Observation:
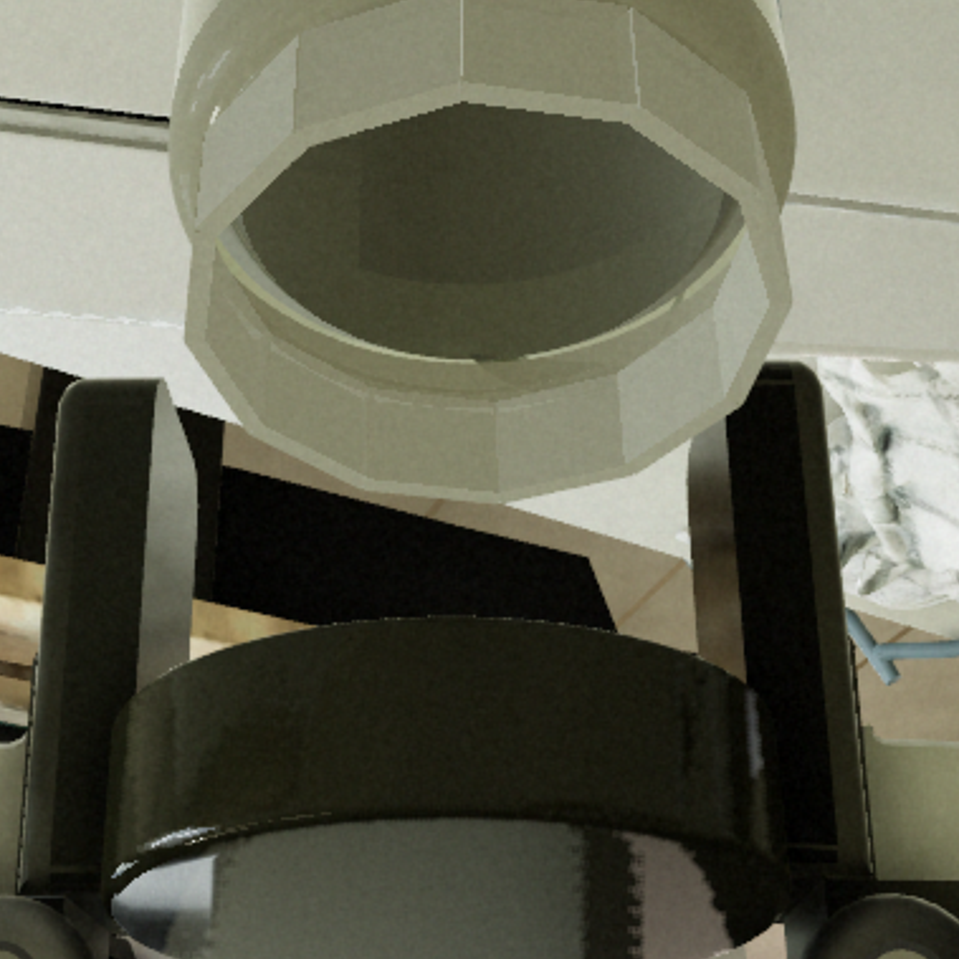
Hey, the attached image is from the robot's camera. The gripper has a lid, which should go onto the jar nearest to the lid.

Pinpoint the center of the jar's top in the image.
(483, 322)
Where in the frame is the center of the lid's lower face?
(441, 750)
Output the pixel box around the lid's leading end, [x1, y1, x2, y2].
[112, 614, 773, 848]
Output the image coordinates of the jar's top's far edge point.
(482, 503)
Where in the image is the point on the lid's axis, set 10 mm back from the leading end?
(443, 894)
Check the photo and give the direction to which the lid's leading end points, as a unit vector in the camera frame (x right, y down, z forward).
[0.00, -0.90, 0.43]
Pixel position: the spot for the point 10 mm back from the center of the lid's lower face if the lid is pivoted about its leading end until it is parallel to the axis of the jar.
(442, 885)
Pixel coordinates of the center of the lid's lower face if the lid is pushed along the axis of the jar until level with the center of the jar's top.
(440, 523)
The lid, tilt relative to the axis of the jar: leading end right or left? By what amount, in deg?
0°
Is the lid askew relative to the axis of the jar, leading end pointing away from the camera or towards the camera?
Towards
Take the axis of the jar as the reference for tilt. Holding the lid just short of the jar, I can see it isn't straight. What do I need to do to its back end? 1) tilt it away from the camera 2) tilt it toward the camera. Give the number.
2
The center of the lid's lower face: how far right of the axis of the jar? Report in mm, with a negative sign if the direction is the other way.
-3.1
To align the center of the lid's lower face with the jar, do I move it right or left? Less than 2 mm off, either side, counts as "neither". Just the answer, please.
Right
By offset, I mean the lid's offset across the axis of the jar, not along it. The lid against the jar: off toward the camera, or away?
away
